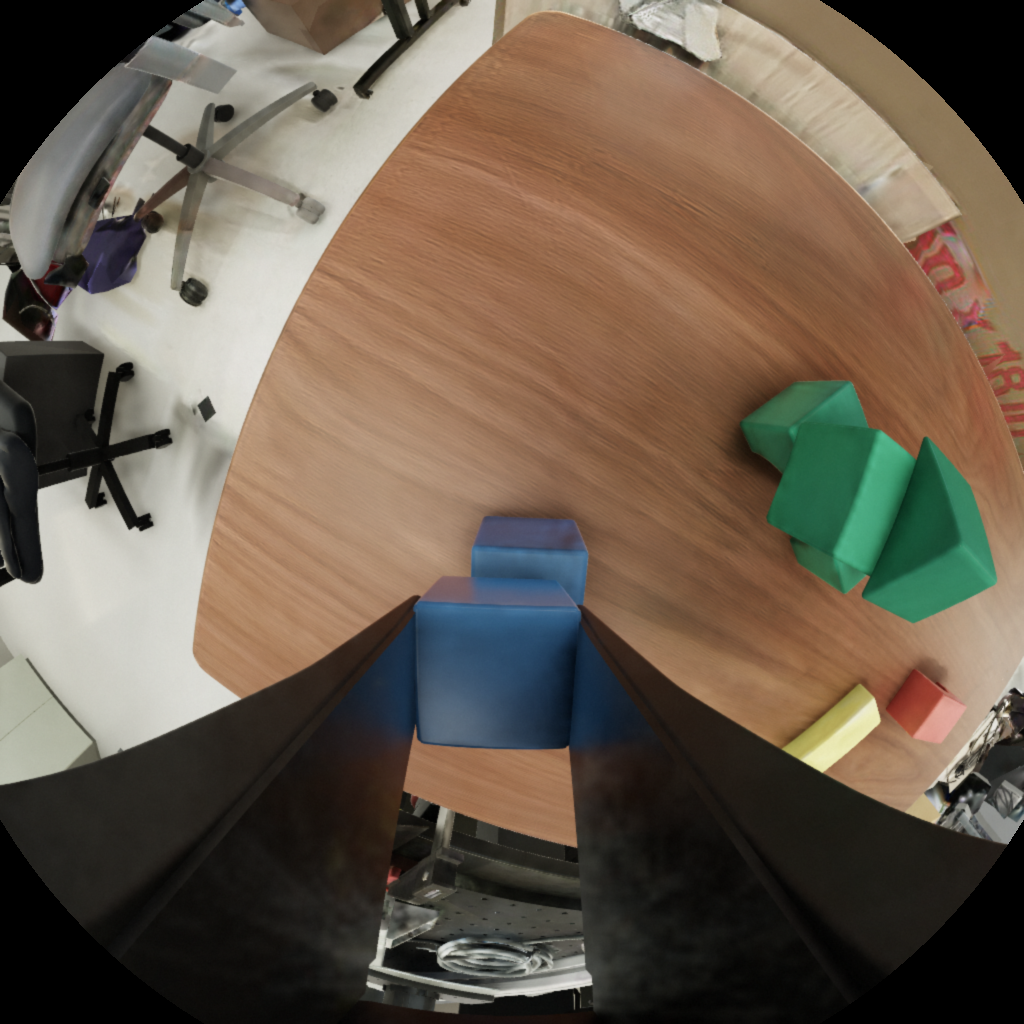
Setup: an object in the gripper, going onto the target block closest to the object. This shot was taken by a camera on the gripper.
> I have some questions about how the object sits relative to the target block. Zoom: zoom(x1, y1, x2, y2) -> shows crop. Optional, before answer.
zoom(330, 280, 800, 750)
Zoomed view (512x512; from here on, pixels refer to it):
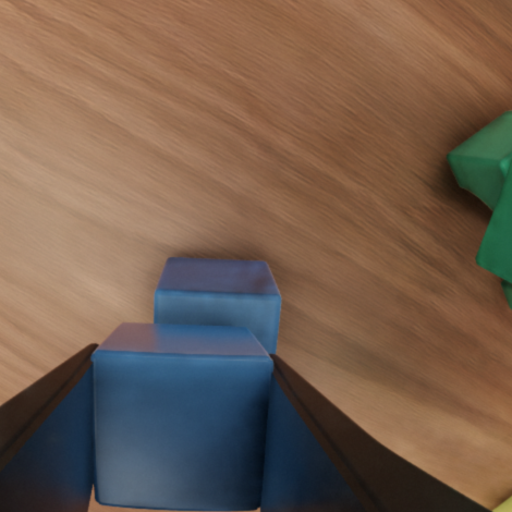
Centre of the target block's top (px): (211, 408)
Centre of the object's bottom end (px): (182, 386)
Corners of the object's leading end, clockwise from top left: (118, 321), (250, 325), (242, 445), (117, 440)
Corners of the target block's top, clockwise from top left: (152, 290), (283, 295), (256, 495), (154, 490)
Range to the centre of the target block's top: 11.2 cm
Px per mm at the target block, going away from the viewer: 3.3
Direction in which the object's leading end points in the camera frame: [-0.02, 0.00, 1.00]
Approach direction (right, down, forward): [0.03, -0.25, 0.97]
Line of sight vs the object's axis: 17°
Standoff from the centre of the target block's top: 6.4 mm
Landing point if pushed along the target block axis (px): (183, 372)
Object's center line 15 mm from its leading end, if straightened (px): (177, 426)
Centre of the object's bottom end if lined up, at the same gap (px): (211, 423)
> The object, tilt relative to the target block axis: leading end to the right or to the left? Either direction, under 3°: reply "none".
none
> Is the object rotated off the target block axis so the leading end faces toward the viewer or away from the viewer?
Away
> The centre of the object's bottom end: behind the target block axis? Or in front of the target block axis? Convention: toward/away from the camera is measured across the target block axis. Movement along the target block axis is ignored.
In front
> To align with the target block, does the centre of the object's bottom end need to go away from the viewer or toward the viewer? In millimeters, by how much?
Away, 9.8 mm
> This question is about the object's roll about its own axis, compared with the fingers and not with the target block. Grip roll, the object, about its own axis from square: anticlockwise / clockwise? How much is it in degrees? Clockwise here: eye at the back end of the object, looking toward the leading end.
Anticlockwise, 1°
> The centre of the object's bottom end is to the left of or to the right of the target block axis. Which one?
Left
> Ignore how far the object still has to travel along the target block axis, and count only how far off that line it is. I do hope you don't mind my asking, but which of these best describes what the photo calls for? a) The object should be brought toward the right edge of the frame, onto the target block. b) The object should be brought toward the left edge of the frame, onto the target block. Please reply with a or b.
a
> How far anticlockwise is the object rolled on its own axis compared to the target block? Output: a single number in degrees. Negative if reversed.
0
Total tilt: 15°
